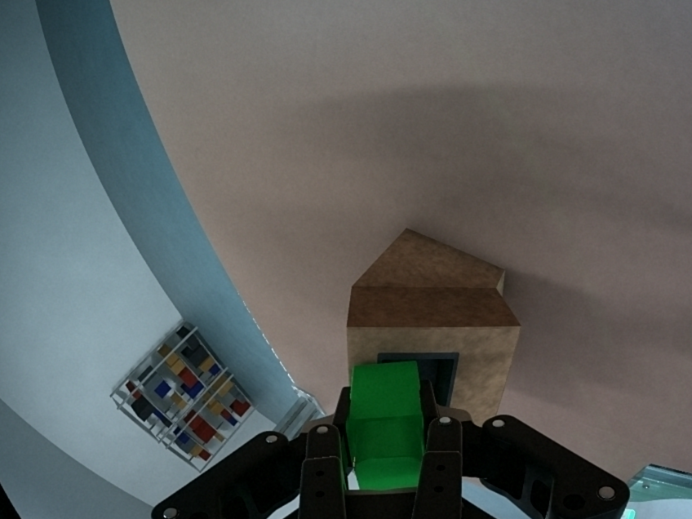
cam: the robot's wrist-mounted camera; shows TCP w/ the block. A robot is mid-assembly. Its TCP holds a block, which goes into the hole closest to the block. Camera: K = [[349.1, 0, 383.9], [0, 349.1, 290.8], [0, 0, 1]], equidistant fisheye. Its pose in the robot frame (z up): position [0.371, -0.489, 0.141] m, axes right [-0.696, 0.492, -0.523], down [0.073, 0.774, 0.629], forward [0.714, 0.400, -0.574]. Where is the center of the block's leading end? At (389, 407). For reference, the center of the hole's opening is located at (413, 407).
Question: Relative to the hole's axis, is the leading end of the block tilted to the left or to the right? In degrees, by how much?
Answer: right, 0.7°

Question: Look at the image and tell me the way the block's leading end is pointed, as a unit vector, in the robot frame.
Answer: [0.62, 0.02, -0.78]

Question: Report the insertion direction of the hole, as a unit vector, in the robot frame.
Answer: [0.62, 0.00, -0.78]

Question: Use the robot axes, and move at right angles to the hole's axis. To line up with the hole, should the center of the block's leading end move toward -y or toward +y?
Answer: +y

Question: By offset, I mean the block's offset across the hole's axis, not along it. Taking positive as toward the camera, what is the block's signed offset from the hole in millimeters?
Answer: +3.2 mm

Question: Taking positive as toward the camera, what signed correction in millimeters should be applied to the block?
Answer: -3.2 mm

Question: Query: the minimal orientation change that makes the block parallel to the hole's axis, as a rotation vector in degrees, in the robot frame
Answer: [-1, 0, -1]

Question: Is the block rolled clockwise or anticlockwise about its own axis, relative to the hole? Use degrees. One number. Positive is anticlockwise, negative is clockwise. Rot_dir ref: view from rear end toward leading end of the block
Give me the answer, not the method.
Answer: 6.4

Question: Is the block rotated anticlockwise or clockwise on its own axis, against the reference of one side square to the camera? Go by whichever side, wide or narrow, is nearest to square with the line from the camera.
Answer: anticlockwise

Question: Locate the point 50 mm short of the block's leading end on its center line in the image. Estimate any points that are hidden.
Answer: (392, 484)

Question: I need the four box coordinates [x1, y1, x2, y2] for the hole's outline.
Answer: [379, 358, 454, 445]

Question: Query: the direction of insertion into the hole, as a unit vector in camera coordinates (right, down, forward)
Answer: [-0.03, -0.45, 0.89]

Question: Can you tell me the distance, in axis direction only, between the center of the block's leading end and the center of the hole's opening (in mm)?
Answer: 1.7 mm

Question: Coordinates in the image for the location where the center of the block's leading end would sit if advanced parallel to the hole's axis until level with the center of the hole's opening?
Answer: (389, 405)

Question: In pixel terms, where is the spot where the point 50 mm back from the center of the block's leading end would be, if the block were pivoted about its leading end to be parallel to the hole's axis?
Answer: (393, 485)
